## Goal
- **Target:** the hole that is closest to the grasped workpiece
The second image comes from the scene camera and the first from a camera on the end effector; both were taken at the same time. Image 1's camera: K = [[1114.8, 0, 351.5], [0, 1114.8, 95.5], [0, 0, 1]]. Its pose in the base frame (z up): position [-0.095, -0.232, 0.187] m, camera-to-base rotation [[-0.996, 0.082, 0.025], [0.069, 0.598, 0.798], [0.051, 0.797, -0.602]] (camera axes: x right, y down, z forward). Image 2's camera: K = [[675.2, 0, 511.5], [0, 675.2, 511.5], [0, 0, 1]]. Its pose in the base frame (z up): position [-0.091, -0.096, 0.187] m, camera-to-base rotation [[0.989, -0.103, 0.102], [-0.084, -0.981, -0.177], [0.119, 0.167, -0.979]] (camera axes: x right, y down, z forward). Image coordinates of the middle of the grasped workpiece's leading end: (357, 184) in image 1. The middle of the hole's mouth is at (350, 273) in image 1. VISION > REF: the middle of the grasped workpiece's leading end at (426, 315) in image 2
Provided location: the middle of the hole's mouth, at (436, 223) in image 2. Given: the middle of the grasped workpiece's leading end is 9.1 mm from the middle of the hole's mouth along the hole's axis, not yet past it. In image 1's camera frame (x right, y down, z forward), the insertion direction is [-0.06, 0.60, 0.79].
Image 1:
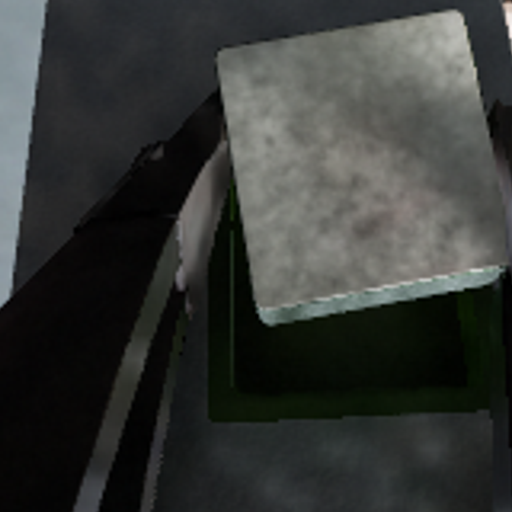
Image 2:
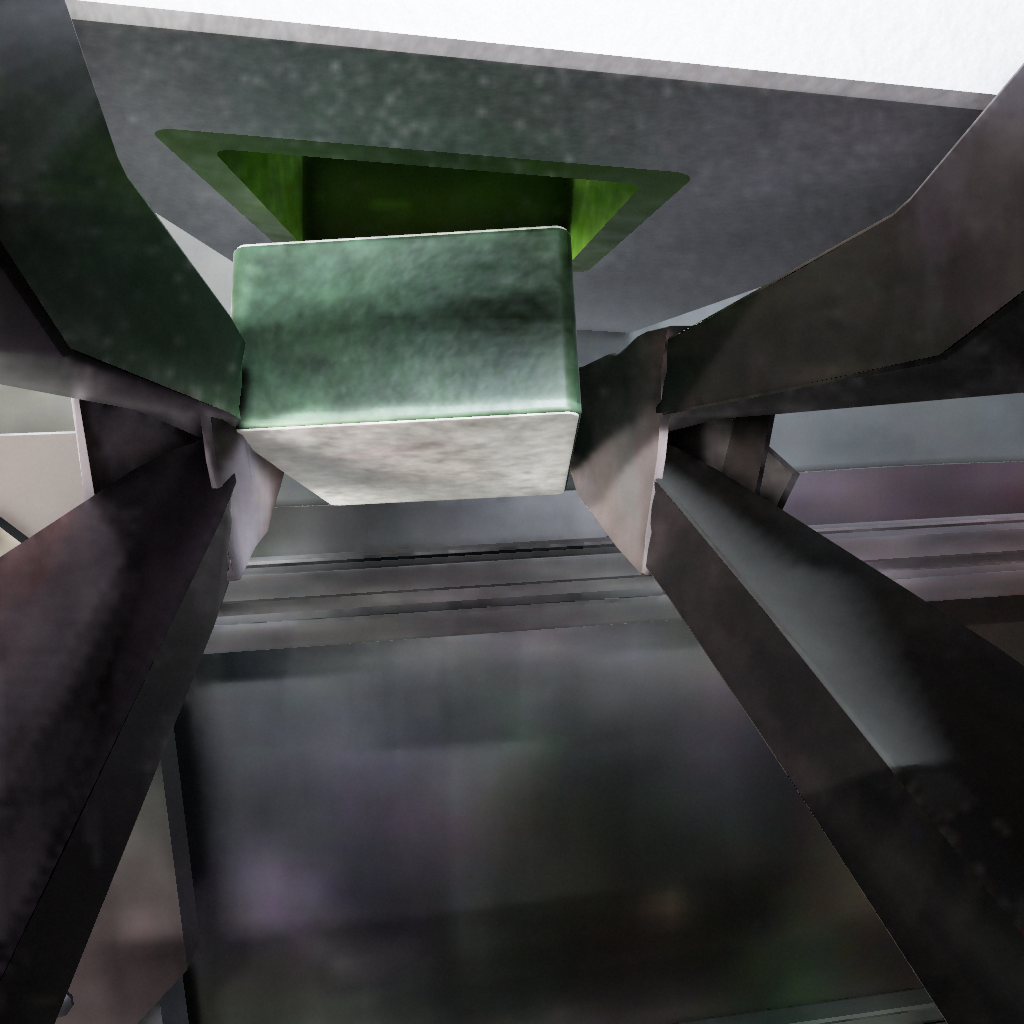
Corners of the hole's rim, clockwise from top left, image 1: (230, 173), (452, 167), (485, 385), (232, 397)
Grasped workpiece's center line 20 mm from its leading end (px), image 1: (362, 155)
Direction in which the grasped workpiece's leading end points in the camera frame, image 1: [-0.03, 0.28, 0.96]
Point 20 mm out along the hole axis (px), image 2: (431, 399)
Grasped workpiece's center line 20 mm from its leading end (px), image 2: (429, 461)
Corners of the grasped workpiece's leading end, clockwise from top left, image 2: (227, 239), (571, 218), (558, 365), (332, 377)
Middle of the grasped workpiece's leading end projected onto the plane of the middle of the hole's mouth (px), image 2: (428, 243)
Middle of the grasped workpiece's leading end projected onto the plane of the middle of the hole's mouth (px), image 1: (353, 215)
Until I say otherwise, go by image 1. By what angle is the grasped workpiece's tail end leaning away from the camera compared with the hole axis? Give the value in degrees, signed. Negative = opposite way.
-21
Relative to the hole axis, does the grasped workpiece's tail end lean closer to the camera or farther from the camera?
Closer
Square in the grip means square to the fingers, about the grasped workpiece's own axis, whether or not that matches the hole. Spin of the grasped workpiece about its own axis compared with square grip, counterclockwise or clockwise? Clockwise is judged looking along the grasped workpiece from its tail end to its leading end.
Counterclockwise
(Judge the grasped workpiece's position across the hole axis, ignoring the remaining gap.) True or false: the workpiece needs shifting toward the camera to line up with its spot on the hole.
True
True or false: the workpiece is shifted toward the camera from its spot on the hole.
False
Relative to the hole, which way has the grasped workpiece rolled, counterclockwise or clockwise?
Counterclockwise
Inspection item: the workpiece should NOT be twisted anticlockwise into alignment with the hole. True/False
True
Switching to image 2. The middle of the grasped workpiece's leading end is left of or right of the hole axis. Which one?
Left
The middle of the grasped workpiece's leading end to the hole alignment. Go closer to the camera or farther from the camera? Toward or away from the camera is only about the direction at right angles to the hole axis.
Closer
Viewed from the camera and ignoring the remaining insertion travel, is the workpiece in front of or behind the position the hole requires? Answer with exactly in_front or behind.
behind
